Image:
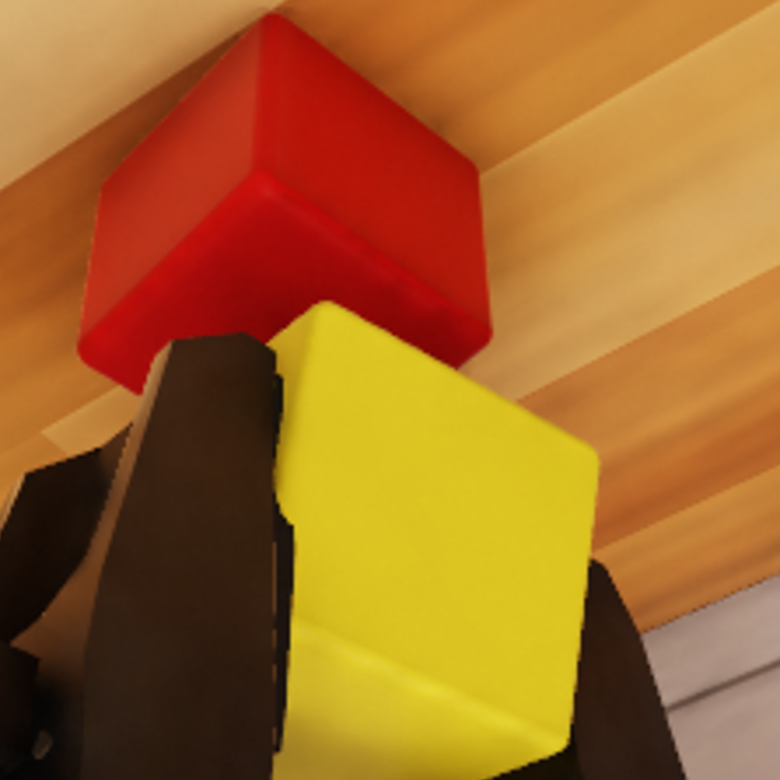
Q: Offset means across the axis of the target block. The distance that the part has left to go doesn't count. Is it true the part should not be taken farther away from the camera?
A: No
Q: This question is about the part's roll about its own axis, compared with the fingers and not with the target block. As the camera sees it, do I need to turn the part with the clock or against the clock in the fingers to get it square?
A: with
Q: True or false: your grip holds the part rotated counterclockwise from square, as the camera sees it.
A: True
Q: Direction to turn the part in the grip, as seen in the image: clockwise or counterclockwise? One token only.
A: clockwise
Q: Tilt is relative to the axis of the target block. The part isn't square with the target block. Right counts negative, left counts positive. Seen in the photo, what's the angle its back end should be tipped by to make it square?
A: -9°
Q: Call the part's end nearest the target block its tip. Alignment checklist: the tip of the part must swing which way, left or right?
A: left
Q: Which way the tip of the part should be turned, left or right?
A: It should be turned to the left.
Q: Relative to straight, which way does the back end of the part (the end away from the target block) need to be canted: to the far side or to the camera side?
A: Camera side
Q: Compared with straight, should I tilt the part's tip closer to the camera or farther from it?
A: Farther from the camera.
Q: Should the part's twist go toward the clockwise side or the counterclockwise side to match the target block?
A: clockwise
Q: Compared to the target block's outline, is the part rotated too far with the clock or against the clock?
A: against
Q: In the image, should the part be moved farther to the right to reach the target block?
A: No
